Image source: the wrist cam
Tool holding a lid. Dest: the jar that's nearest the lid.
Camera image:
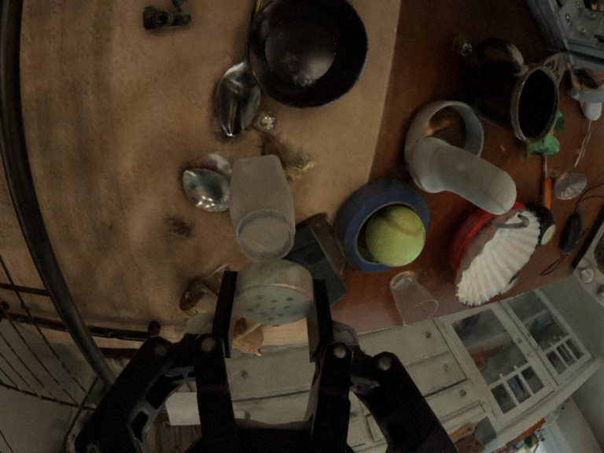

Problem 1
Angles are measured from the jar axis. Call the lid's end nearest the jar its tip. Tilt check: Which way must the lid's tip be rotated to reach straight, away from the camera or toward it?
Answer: The tip must be rotated 9° away from the camera.
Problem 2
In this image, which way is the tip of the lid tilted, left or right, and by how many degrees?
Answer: Right, 8 degrees
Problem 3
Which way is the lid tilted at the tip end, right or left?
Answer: Right
